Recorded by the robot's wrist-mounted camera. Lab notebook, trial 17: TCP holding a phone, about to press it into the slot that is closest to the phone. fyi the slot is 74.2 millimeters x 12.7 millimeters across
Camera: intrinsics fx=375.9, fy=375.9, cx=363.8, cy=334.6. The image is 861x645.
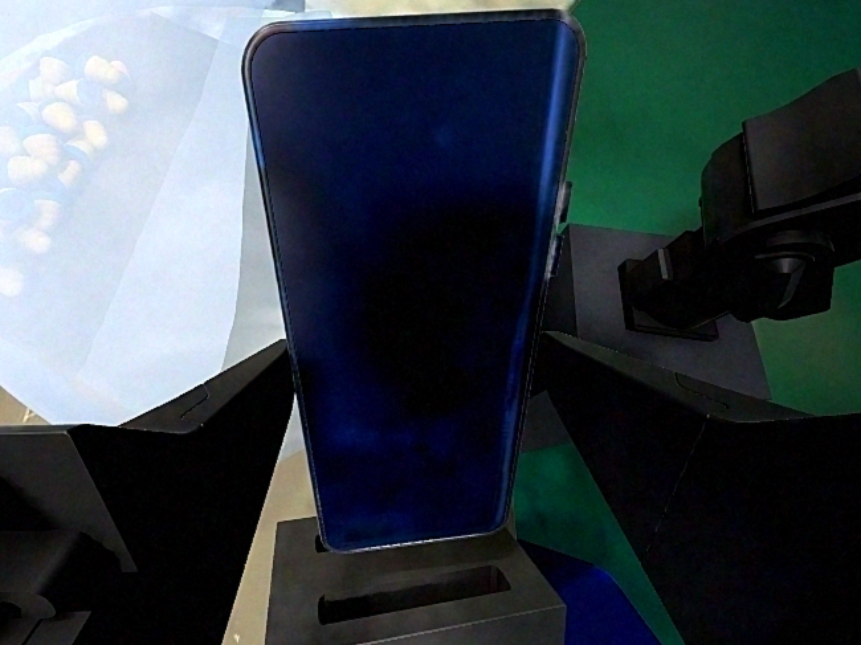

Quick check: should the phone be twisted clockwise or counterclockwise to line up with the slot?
counterclockwise

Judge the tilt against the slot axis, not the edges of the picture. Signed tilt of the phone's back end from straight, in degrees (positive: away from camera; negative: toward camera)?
-16°

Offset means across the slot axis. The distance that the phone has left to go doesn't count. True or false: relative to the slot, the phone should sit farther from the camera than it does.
False

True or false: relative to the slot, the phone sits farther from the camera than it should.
True

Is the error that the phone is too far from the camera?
Yes
